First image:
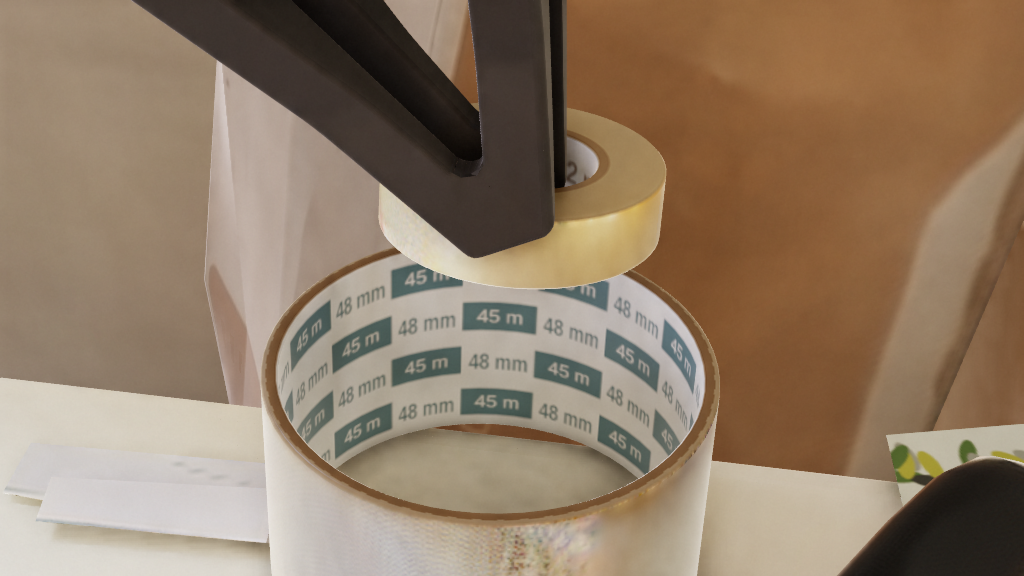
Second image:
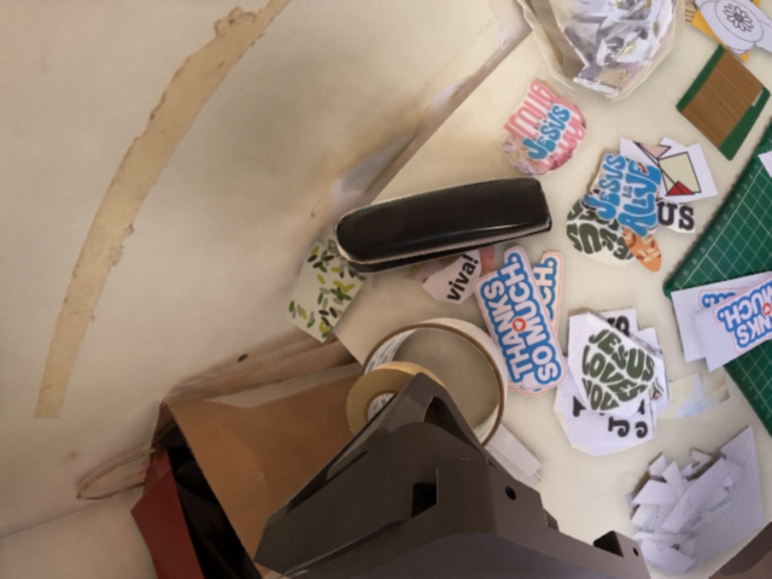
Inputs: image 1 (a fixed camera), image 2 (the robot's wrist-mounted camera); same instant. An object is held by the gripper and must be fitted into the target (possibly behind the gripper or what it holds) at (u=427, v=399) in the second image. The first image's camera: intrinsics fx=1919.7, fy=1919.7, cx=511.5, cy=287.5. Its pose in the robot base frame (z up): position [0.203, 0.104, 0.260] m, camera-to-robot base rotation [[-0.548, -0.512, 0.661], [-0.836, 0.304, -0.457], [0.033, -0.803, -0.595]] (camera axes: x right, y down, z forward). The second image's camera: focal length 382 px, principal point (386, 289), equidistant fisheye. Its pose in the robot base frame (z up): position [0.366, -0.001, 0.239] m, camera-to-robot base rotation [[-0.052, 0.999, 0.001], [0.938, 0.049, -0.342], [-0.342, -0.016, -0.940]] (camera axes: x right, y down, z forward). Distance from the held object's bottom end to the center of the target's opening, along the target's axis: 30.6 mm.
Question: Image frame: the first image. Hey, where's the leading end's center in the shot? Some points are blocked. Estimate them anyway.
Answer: (519, 223)
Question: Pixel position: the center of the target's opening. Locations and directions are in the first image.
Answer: (491, 365)
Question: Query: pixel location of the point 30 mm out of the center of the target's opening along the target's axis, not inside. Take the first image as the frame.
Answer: (495, 225)
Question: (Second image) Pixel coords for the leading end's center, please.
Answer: (404, 410)
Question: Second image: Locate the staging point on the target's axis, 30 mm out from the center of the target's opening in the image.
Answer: (411, 415)
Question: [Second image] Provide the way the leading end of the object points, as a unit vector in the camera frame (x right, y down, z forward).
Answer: [0.44, -0.08, 0.89]
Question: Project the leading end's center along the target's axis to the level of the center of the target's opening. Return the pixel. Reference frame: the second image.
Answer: (421, 394)
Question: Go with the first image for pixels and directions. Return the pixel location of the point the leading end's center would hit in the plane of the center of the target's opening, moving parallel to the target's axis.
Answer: (513, 365)
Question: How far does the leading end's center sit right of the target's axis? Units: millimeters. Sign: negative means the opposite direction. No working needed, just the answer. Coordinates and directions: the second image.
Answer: -3.2
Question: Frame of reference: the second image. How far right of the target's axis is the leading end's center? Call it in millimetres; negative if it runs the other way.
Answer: -3.2
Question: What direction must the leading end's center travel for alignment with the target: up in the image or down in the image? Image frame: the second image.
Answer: down
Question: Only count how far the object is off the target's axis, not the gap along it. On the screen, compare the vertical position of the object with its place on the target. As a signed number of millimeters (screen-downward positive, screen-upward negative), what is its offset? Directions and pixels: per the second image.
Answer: -2.3 mm
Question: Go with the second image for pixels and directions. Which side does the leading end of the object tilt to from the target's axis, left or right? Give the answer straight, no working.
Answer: right
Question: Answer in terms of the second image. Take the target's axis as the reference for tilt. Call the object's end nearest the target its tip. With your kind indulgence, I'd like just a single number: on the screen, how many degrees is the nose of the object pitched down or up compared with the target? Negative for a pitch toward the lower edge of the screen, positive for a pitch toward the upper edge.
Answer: +6°
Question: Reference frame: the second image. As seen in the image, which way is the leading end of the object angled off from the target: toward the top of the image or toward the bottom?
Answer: top
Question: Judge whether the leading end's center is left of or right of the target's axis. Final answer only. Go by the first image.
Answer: right
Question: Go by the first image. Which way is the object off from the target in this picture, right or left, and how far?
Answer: Right, 3.9 mm
